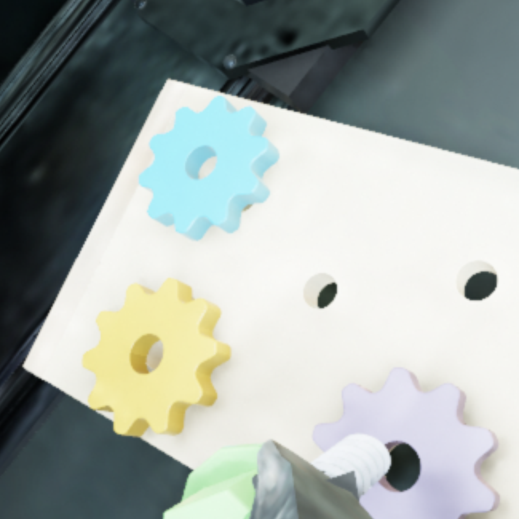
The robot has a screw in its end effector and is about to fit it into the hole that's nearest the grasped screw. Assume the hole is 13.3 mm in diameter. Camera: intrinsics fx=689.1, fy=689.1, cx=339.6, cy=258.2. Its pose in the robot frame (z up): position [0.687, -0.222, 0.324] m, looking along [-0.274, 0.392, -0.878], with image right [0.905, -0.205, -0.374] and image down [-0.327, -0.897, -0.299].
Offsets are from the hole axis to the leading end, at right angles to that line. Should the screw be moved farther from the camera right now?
Yes
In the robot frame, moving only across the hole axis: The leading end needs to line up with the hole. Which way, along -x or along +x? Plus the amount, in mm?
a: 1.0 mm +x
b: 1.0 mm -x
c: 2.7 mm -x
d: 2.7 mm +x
c
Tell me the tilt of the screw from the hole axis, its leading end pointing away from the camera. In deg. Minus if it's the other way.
-1.8
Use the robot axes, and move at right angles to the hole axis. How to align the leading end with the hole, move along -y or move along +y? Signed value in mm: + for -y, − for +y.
1.1
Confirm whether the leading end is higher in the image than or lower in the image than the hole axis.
higher
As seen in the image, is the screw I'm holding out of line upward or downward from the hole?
upward
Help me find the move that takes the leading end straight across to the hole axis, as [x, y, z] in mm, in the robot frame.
[-2.7, -1.1, 0.0]
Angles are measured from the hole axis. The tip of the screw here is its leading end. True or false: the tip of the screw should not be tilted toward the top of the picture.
True
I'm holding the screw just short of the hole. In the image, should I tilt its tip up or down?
Down
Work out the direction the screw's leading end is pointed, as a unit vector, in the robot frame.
[0.15, 0.32, -0.93]
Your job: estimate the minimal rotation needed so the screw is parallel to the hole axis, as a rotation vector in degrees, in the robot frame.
[-19, 9, 0]
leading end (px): [369, 454]
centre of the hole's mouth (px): [396, 466]
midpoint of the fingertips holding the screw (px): [220, 511]
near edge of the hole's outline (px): [420, 469]
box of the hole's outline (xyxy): [373, 441, 420, 491]
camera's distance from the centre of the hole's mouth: 19.6 cm
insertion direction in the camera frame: [0.37, 0.30, 0.88]
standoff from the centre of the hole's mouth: 28.7 mm
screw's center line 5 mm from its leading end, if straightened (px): [362, 453]
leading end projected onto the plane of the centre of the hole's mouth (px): [405, 459]
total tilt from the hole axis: 20.9 degrees
